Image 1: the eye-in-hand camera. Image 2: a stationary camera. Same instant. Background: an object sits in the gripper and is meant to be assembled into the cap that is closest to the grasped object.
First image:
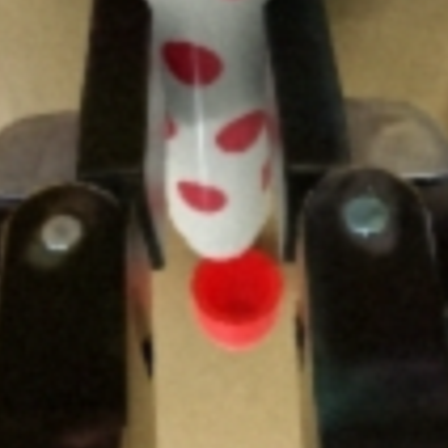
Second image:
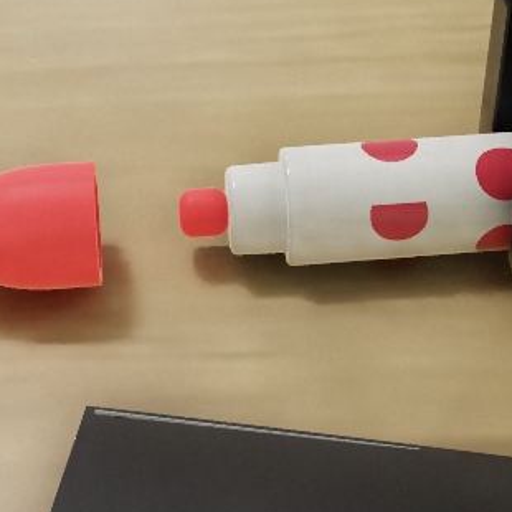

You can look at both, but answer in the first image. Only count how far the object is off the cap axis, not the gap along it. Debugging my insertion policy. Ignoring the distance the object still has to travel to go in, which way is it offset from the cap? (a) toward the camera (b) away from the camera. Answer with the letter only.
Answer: b
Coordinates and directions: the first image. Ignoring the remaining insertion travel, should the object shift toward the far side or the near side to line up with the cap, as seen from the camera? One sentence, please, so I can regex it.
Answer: It should shift toward the near side.
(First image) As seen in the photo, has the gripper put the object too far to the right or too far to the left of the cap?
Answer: It has put it too far to the left.
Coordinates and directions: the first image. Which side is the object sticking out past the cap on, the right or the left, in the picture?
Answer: left
